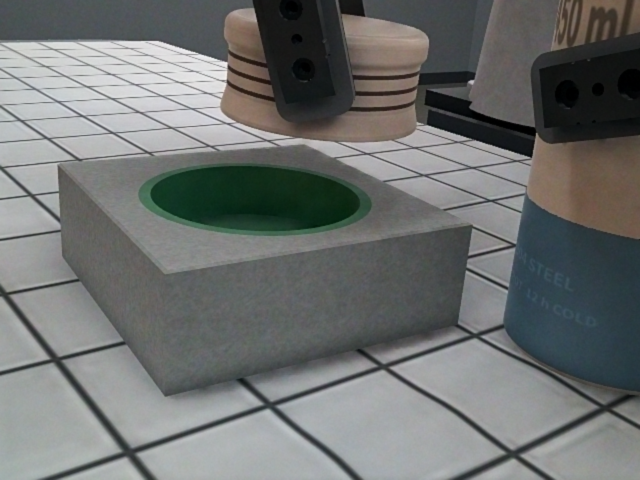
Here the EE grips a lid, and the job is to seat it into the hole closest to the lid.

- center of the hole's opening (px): (256, 194)
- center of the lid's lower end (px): (318, 116)
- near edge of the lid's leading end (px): (320, 141)
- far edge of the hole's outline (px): (261, 166)
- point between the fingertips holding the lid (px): (333, 90)
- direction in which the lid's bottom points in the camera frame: [-0.10, 0.92, 0.37]
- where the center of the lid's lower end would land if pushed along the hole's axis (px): (313, 183)

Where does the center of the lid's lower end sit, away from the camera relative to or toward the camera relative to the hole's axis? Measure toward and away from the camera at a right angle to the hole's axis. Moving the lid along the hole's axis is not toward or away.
away

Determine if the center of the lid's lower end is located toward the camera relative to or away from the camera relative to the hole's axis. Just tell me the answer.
away

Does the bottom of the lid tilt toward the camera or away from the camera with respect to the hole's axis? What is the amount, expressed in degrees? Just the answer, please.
away, 0.9°

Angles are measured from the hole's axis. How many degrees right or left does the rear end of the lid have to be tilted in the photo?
1.8° left.

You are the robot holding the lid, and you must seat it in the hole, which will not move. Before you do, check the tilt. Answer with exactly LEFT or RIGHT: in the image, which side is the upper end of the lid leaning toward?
RIGHT
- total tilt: 2.0°
